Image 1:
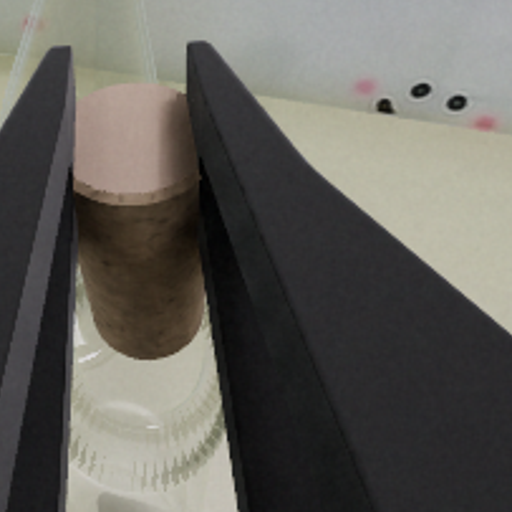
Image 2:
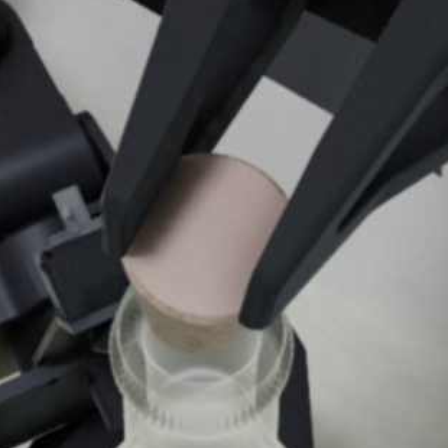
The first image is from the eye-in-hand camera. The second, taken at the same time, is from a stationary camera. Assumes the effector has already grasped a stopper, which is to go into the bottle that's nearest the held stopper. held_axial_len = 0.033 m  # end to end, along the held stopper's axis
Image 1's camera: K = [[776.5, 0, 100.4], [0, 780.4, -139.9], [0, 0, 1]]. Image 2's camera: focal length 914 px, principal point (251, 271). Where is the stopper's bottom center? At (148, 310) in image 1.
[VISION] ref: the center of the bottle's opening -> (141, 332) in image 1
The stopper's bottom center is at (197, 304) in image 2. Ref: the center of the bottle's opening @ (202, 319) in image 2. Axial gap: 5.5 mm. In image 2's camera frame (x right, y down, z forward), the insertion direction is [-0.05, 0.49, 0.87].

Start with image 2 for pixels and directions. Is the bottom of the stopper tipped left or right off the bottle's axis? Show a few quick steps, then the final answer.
Bottom at (197, 304)
30 mm back along its center line: (208, 243)
If it were straight, that would be at (196, 199)
The difference has a component of 12.0 px right
At about 7.77 px/mm, that's 12.0 / 7.77 = 1.5 mm
Its tail end leans asin(1.5 / 30) = 3° that way, so its bottom points left
Final answer: left
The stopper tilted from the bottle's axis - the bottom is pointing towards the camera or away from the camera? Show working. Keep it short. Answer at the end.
If it were straight, the stopper would be seen about 27° from end-on
It's seen about 15° from end-on
Its tail end leans 27 - 15 = 12° towards the camera, so its bottom points away from the camera
Final answer: away
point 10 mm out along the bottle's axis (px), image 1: (147, 295)
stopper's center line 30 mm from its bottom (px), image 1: (134, 153)
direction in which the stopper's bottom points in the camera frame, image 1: [0.09, 0.92, 0.38]
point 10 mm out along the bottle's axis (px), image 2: (202, 290)
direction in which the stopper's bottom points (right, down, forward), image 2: [-0.10, 0.30, 0.95]
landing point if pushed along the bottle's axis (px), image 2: (197, 319)
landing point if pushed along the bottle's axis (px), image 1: (145, 329)
